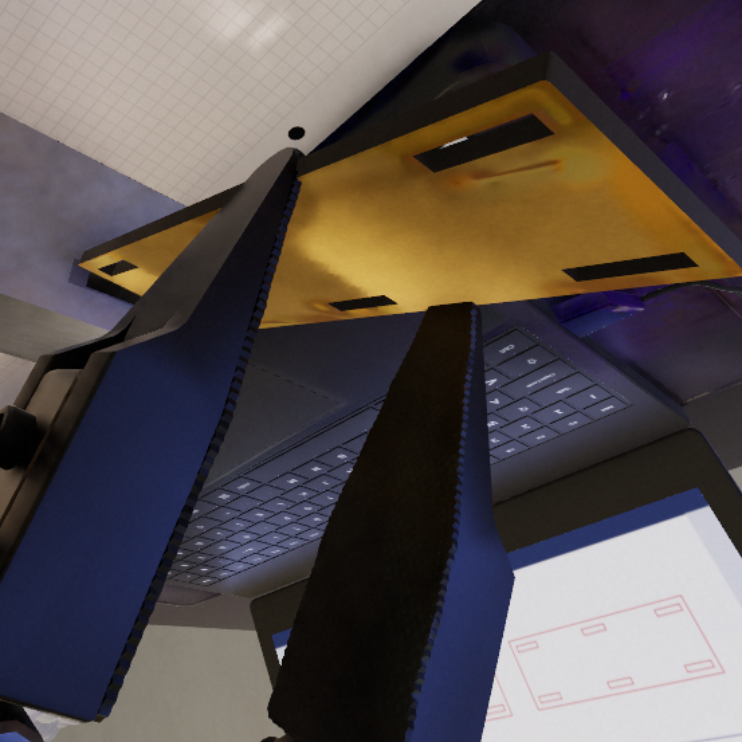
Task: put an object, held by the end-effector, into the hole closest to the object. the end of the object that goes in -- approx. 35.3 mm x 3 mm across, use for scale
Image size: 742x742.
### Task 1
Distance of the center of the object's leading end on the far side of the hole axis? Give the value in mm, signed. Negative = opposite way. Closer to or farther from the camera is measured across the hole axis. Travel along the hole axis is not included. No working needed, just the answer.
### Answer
-5.0

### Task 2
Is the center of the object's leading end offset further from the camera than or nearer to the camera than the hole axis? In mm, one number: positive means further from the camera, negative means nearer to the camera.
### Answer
-5.0
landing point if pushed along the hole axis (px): [139, 298]
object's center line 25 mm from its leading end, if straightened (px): [226, 277]
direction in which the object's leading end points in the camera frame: [-0.56, 0.15, 0.81]
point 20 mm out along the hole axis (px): [214, 292]

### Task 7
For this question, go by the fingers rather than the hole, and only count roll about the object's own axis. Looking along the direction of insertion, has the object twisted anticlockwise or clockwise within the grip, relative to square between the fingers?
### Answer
anticlockwise

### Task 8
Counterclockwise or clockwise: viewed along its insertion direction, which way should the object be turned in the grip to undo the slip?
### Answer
It should be turned clockwise in the grip.
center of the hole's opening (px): [159, 304]

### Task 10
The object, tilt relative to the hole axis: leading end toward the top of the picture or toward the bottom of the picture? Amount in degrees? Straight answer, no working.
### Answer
0°

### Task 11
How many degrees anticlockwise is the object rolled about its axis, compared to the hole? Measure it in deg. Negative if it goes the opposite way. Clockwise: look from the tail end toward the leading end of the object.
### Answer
-6

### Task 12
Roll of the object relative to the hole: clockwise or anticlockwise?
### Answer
clockwise
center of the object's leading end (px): [153, 294]

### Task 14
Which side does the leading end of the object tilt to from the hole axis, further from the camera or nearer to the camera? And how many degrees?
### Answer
further, 7°

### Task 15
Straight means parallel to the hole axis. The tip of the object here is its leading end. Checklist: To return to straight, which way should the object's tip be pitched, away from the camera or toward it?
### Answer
The tip should be pitched 7° toward the camera.
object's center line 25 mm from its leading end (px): [213, 280]
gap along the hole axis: 5.7 mm
